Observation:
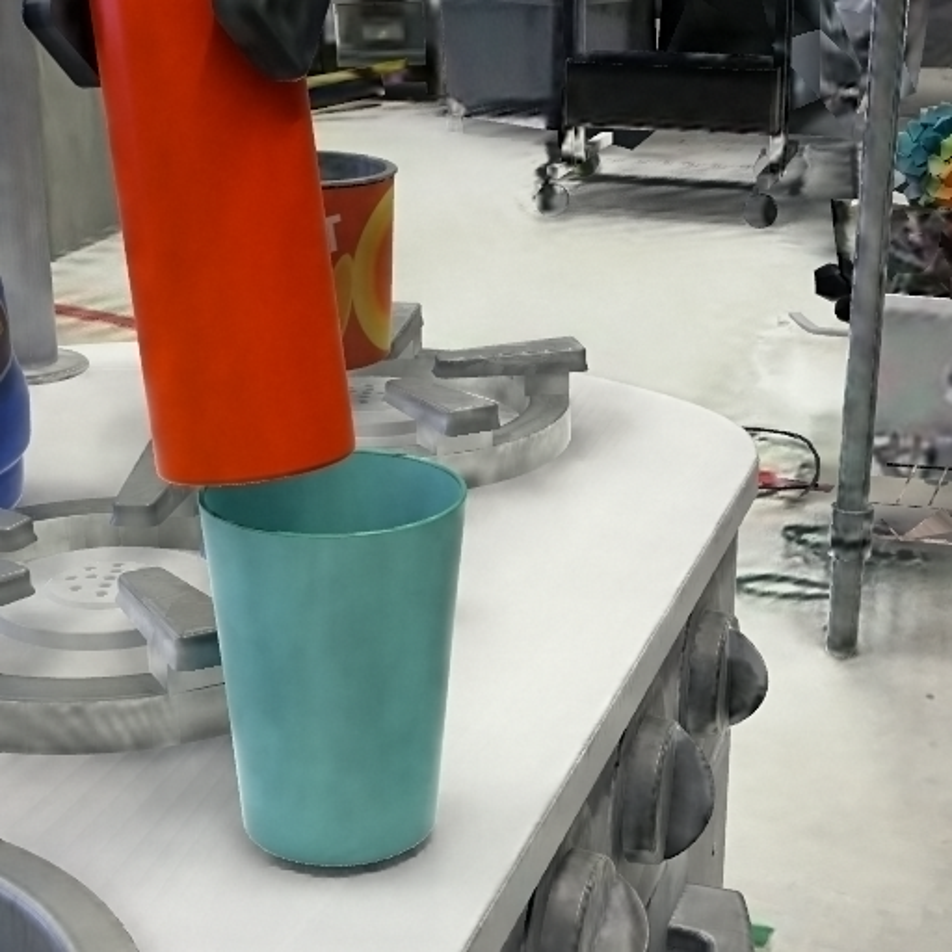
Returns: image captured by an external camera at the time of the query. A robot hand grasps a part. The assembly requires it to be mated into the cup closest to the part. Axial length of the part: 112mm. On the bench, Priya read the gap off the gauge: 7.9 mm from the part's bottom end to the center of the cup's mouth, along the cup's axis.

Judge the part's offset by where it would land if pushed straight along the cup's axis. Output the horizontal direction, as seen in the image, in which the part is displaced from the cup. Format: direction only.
left
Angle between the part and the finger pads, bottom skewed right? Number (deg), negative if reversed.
3.2
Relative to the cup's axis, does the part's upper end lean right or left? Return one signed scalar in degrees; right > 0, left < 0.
-5.9
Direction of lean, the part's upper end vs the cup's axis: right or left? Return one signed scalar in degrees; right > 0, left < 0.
-5.9
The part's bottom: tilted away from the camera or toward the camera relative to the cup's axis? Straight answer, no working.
toward
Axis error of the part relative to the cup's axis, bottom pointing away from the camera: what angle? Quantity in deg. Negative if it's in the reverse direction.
-7.0
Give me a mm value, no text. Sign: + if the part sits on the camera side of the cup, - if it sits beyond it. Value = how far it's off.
8
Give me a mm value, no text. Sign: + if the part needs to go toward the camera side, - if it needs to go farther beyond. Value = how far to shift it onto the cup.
-8
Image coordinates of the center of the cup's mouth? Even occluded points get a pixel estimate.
[333, 489]
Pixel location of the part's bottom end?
[257, 463]
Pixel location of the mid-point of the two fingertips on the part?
[158, 54]
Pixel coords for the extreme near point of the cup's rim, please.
[337, 534]
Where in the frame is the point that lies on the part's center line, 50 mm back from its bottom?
[217, 176]
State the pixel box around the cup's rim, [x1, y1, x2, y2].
[204, 450, 460, 533]
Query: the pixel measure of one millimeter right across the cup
5.5
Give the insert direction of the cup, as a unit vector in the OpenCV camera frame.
[0.00, 0.95, 0.32]
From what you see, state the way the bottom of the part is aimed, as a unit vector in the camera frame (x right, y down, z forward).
[0.11, 0.97, 0.21]
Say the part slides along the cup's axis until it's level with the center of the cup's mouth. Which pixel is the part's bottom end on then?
[259, 506]
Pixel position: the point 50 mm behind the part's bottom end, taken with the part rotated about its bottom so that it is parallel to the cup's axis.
[247, 178]
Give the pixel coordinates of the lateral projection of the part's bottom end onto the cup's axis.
[332, 447]
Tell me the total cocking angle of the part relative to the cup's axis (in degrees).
9.2°
